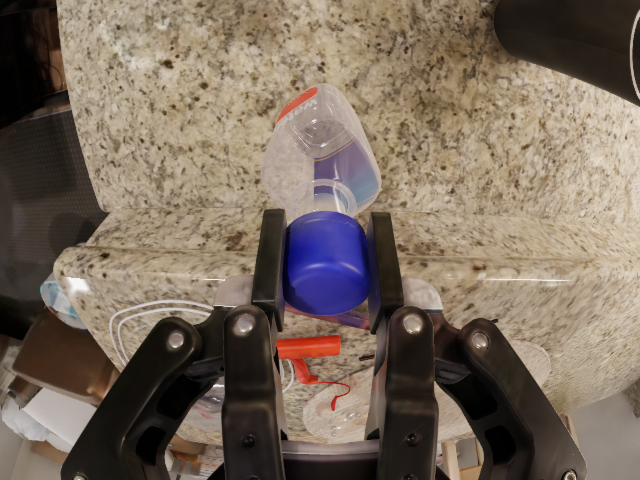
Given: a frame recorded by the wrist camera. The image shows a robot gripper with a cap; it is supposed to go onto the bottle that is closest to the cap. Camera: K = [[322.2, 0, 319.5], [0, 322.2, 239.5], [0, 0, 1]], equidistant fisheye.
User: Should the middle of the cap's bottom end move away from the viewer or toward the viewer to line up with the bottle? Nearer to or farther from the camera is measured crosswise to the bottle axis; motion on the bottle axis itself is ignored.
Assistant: Away

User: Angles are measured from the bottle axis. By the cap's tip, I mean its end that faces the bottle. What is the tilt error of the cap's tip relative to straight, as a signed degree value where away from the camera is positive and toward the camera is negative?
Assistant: -8°

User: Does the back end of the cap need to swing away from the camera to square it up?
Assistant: No

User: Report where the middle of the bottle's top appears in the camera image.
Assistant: [323, 232]

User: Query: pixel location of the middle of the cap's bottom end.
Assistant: [324, 242]

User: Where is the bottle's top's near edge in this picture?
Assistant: [322, 208]

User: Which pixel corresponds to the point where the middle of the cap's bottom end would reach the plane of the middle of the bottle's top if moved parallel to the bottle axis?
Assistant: [323, 210]
